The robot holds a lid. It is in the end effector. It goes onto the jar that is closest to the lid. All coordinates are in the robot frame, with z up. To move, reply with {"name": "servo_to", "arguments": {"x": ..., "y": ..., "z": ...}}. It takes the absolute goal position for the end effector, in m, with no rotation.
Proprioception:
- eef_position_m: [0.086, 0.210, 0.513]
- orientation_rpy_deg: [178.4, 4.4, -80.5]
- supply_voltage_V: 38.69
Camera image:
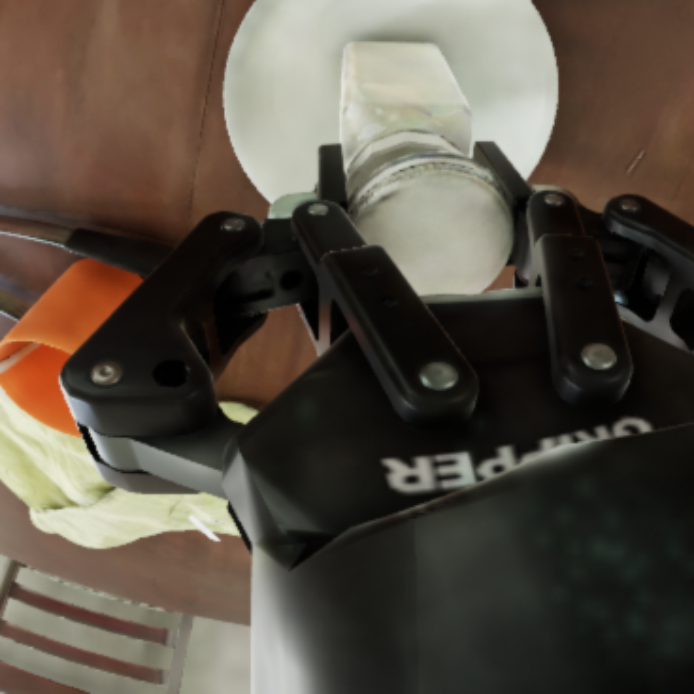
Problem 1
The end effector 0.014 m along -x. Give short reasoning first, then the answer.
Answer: Now at [0.086, 0.210, 0.513]
Move by [-0.014, 0.000, 0.000]
x: 0.086 - 0.014 = 0.072
y: 0.210 + 0.000 = 0.210
z: 0.513 + 0.000 = 0.513
So: {"name": "servo_to", "arguments": {"x": 0.072, "y": 0.210, "z": 0.513}}
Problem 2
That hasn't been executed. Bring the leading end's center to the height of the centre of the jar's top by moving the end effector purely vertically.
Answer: {"name": "servo_to", "arguments": {"x": 0.086, "y": 0.210, "z": 0.496}}
